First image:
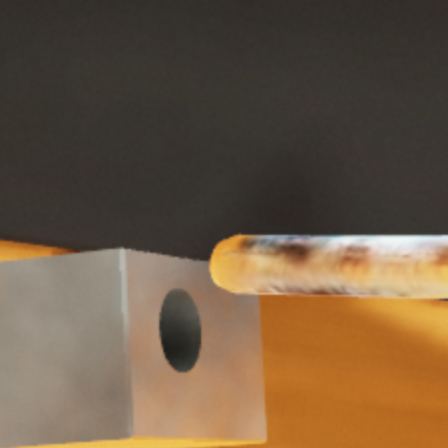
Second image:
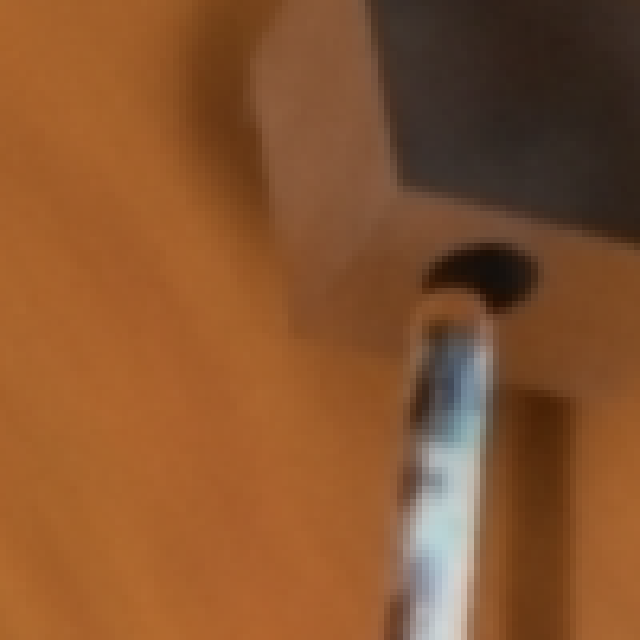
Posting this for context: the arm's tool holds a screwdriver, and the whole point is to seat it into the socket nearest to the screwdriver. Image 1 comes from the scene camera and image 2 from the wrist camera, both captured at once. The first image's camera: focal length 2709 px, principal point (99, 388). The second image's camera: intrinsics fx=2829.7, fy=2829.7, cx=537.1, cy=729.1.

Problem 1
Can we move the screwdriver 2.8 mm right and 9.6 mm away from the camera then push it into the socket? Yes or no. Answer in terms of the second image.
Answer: No. Tilt the screwdriver's back end 10 degrees right and 2 degrees towards the camera, pivoting on its leading end. Then make that move, and push it straight in.
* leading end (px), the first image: (222, 263)
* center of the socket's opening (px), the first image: (180, 330)
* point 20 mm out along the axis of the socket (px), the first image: (336, 315)
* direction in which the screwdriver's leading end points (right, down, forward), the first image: [-0.80, -0.06, 0.60]
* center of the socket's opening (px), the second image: (481, 280)
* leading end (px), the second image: (453, 305)
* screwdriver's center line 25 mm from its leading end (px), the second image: (443, 561)
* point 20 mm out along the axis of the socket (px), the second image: (515, 461)
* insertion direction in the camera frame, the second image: [-0.16, -0.85, 0.49]
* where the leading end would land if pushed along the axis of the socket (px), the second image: (437, 216)
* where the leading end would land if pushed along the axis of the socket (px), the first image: (146, 271)
